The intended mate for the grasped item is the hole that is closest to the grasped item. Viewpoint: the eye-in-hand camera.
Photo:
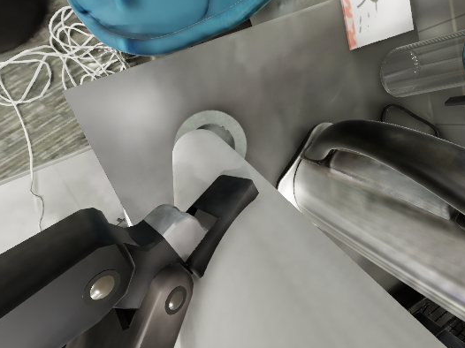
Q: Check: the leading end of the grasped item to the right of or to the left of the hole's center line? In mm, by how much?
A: 18.7 mm left
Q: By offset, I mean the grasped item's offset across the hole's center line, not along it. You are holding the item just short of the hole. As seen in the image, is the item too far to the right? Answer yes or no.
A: No
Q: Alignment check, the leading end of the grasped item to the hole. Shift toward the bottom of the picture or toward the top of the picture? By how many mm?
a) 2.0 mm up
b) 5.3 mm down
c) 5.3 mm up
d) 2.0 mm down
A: c
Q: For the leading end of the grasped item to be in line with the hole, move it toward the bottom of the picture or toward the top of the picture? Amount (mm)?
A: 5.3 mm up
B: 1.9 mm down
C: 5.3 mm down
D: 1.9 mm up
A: A
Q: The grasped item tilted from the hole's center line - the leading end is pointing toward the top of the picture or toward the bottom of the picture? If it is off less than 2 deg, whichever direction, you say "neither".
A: Up
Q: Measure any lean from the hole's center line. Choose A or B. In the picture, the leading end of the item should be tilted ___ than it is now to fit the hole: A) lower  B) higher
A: A
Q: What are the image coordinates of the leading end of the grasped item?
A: [200, 154]
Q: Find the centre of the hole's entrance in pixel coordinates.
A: [212, 147]
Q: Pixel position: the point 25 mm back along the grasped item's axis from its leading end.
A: [203, 162]
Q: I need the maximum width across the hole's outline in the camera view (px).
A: 48
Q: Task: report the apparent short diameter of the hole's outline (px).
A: 46
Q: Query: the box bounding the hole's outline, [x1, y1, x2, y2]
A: [187, 123, 235, 170]
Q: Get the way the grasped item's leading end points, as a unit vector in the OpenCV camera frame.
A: [-0.28, -0.25, 0.93]
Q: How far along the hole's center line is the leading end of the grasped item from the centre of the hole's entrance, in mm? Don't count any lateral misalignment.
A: Unclear from nearly end-on: probably 7 to 32 mm. A look from the side would settle it.
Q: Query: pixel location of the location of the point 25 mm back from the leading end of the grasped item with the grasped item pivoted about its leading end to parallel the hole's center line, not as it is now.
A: [201, 159]
